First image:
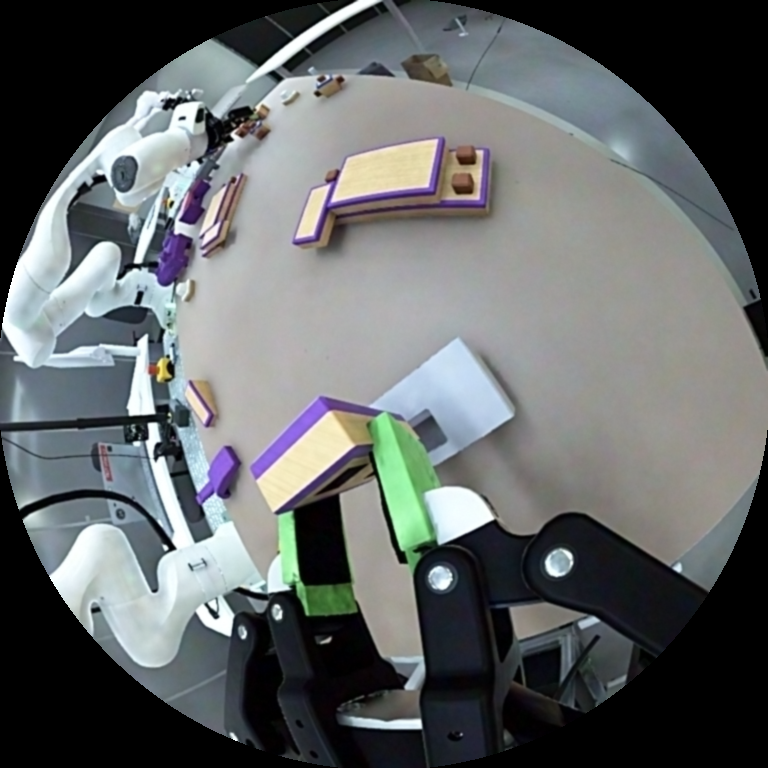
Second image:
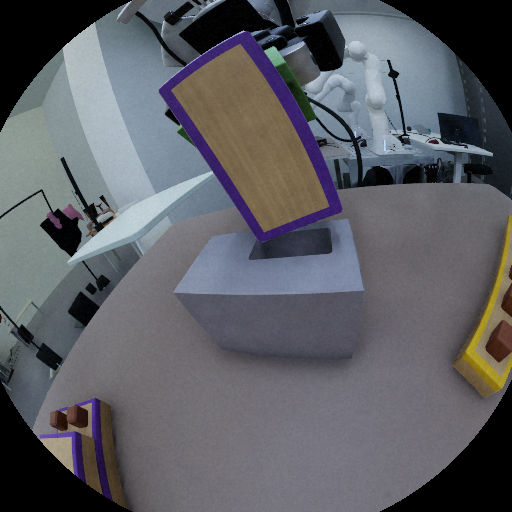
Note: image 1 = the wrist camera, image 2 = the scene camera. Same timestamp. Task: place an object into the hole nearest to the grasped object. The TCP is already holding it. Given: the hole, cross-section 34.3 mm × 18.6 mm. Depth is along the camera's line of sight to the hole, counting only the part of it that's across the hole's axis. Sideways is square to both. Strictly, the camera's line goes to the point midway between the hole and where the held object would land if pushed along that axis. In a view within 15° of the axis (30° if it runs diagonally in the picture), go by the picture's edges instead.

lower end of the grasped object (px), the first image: [384, 448]
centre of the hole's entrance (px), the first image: [409, 442]
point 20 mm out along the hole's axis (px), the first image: [390, 451]
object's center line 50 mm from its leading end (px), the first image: [323, 457]
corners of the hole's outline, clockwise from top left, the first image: [374, 443], [427, 407], [448, 441], [393, 474]
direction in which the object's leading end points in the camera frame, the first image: [0.34, 0.17, 0.92]
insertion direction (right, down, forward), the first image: [0.47, 0.02, 0.88]
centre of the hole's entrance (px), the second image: [290, 243]
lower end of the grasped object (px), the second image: [299, 218]
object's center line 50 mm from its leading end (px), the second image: [227, 92]
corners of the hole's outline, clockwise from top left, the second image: [258, 235], [330, 227], [332, 253], [247, 260]
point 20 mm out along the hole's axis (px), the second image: [279, 199]
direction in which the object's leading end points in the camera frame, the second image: [0.49, 0.71, 0.51]
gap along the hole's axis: 13 mm
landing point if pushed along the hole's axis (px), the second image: [304, 245]
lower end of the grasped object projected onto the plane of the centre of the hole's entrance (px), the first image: [396, 443]

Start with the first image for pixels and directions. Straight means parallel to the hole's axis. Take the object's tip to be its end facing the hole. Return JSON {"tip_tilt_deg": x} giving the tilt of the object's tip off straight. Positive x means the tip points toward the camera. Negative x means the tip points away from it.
{"tip_tilt_deg": -11}

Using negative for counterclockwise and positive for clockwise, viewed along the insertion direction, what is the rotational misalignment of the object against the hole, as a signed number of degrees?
-8°

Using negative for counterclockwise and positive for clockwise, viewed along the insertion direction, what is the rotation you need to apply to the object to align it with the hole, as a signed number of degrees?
+8°

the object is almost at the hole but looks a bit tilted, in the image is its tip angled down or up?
its tip is angled down.

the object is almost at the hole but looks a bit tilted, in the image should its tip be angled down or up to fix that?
its tip should be angled up.

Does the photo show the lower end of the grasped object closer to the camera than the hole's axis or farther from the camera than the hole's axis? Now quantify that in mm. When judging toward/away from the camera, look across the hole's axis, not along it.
farther, 7 mm

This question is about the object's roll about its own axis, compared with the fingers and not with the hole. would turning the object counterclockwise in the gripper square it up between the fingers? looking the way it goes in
no

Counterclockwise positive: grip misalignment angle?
+9°
